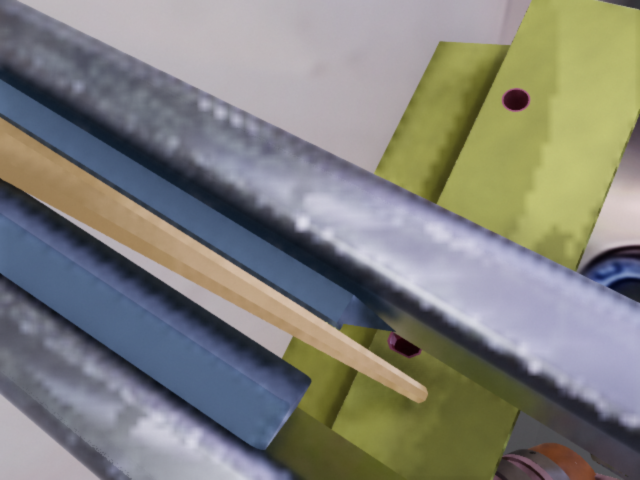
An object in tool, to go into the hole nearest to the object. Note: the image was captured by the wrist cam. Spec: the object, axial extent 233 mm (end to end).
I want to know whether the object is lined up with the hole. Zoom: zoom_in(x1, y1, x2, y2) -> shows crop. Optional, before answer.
zoom_in(280, 240, 520, 480)
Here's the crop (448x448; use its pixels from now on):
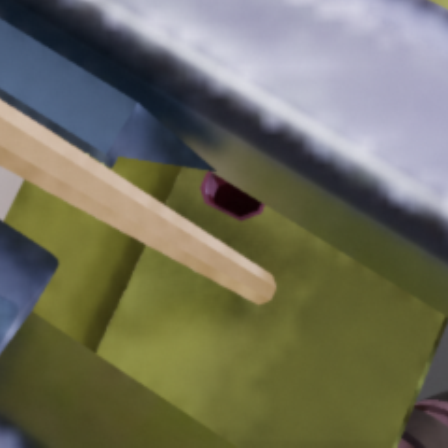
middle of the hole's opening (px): (236, 187)
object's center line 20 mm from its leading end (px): (182, 242)
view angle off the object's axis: 29 degrees
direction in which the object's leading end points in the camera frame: [0.58, 0.47, 0.67]

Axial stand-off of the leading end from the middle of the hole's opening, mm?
Unclear from nearly end-on: roughly 0 to 8 mm. A look from the side would settle it.
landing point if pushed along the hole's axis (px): (257, 285)

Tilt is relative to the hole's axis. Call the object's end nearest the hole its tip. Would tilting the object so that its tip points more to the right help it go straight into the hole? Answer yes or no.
no

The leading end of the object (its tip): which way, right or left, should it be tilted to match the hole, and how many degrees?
Left, 24°

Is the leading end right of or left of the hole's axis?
right

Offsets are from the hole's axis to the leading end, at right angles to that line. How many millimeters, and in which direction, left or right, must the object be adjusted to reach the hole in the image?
2 mm, left

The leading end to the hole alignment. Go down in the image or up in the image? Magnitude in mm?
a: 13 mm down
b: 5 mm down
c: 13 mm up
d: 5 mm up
c

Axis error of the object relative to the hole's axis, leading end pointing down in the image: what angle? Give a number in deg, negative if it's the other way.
15
